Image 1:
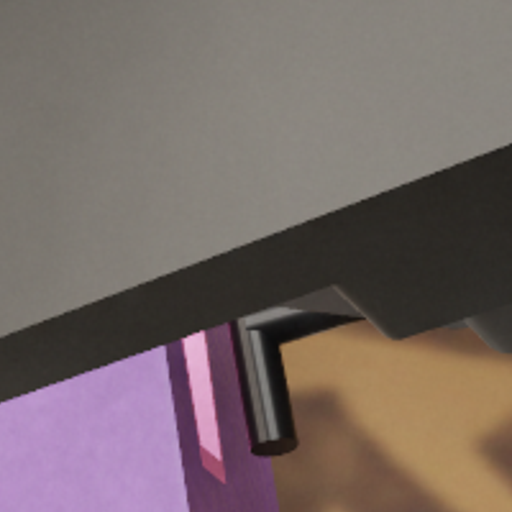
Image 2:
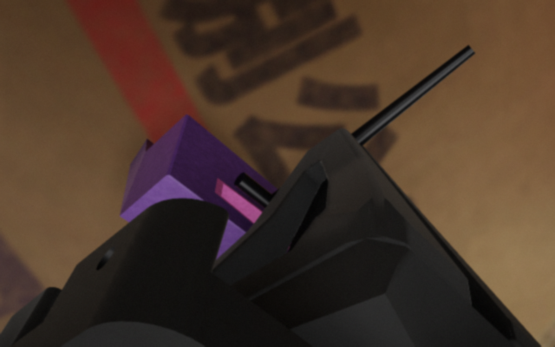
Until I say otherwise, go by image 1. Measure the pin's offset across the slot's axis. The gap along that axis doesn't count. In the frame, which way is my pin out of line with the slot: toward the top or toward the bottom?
bottom
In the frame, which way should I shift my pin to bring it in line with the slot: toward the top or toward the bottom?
top
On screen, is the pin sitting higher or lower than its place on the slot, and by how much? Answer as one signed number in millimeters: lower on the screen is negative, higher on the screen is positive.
-1.7 mm
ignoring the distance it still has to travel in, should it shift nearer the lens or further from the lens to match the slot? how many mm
nearer the lens, 1.3 mm
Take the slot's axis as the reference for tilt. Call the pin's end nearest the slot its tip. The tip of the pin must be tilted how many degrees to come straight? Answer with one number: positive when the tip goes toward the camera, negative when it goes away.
-2.4°
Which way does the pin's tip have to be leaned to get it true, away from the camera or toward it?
Away
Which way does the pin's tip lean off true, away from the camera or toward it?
Toward
